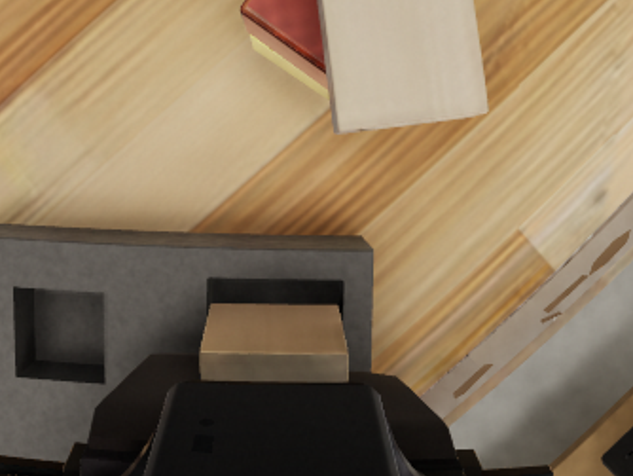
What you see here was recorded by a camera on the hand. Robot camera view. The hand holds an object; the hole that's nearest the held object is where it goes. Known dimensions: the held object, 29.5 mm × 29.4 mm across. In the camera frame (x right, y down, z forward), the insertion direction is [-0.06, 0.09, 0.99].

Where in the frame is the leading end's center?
(274, 361)

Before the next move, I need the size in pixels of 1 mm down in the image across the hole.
4.0

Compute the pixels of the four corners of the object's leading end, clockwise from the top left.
(210, 302), (338, 303), (335, 416), (212, 415)

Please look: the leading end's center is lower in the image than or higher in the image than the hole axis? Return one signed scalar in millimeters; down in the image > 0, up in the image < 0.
3.1

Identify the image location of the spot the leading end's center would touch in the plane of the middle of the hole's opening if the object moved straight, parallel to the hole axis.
(274, 358)

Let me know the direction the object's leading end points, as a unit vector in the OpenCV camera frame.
[-0.07, -0.06, 1.00]

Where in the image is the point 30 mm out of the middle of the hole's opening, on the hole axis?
(273, 379)

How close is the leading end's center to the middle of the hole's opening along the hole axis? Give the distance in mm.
Can't tell exactly from nearly end-on: about 0 to 9 mm. A look from the side would settle it.

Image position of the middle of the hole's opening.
(274, 345)

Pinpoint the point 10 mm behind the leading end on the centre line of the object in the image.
(273, 379)

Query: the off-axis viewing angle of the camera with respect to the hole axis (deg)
13.7 degrees

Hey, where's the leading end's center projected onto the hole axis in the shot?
(274, 349)

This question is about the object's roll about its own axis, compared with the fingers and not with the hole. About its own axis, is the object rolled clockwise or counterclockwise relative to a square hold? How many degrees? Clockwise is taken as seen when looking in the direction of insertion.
counterclockwise, 0.6 degrees

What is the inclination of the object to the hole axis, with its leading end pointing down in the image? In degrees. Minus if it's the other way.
-8.5

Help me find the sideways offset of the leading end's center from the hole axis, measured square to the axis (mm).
3.1 mm
